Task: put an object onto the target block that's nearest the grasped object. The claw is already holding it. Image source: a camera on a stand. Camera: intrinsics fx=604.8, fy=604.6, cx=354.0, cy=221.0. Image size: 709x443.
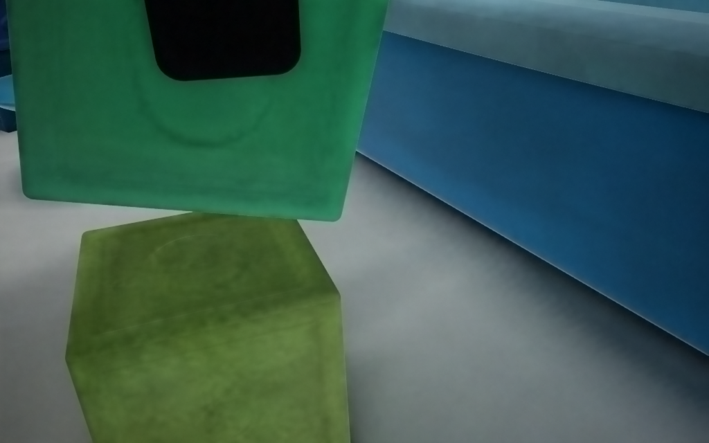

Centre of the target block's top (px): (196, 257)
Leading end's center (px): (200, 148)
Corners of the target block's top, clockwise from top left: (80, 229), (283, 193), (342, 292), (61, 357)
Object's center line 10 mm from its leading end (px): (203, 104)
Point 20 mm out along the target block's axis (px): (181, 179)
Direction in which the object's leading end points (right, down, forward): [-0.19, 0.84, 0.51]
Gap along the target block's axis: 27.2 mm
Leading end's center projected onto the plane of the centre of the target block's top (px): (219, 257)

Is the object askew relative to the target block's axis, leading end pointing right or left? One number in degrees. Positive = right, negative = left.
-12

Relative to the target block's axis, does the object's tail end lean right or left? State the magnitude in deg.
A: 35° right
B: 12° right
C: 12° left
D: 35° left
B

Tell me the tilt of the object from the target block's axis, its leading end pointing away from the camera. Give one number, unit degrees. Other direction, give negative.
+8

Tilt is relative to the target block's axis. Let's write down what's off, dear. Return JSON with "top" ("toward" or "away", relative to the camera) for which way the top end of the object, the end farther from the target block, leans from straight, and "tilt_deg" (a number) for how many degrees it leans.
{"top": "toward", "tilt_deg": 8}

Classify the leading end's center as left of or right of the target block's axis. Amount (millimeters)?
Right, 5.0 mm

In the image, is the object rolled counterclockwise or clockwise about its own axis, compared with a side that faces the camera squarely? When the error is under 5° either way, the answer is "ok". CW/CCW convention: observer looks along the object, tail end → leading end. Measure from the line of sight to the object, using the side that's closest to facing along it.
ok

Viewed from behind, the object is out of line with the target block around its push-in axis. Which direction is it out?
Clockwise

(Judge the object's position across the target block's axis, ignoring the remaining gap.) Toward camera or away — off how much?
2.0 mm toward the camera.

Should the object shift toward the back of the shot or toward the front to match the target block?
Toward the back
